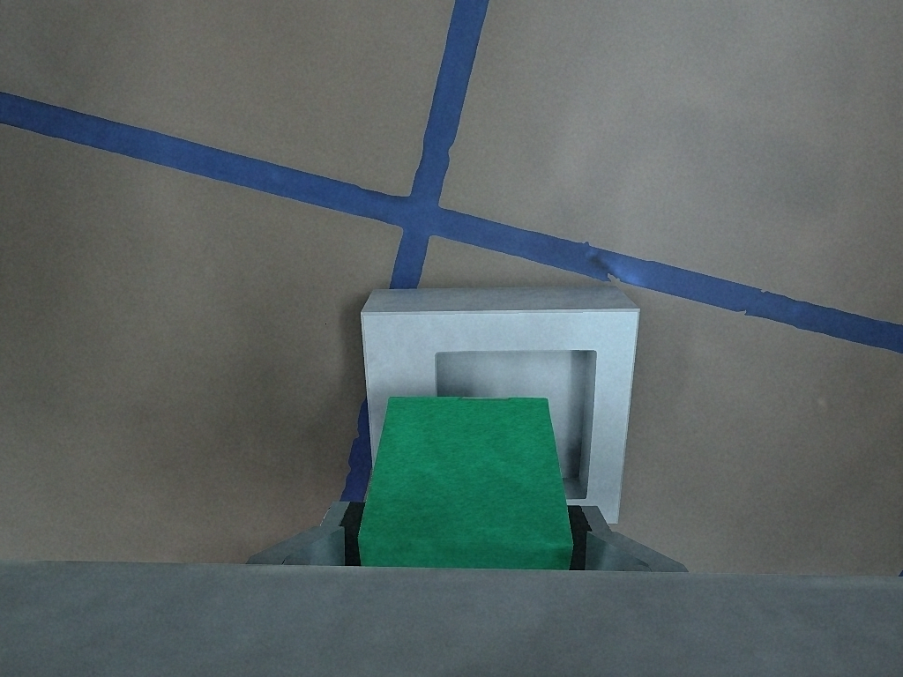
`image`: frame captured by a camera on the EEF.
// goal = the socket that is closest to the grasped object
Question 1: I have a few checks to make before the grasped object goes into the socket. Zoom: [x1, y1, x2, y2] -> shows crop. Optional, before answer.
[300, 177, 800, 677]
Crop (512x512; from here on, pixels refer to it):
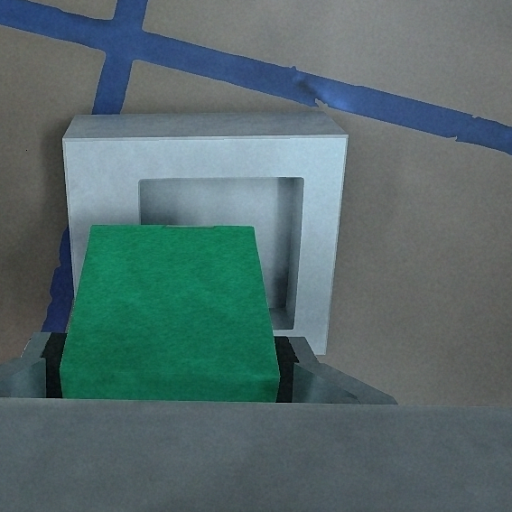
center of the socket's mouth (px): (219, 258)
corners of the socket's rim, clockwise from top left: (136, 178), (306, 176), (293, 330), (141, 331)
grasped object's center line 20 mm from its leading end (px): (172, 344)
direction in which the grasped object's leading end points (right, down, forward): [0.01, -0.52, 0.85]
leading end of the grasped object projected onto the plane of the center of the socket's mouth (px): (170, 269)
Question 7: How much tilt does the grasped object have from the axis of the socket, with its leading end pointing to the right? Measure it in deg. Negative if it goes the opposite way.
+1
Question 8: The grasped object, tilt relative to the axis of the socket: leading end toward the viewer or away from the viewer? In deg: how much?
11° toward
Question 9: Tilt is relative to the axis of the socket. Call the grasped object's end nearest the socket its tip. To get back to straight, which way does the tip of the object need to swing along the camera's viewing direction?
Away from the camera
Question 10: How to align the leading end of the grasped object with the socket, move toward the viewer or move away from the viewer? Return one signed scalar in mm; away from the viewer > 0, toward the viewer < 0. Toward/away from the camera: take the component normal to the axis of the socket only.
-2.4
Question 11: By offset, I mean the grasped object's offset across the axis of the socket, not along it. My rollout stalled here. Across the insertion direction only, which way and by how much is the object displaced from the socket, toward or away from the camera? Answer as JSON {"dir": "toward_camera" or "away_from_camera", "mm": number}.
{"dir": "away_from_camera", "mm": 2.4}
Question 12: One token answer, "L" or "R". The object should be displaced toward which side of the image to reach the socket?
R
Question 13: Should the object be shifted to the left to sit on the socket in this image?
No
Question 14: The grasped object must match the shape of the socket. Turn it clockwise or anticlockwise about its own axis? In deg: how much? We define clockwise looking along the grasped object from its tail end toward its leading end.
1° anticlockwise
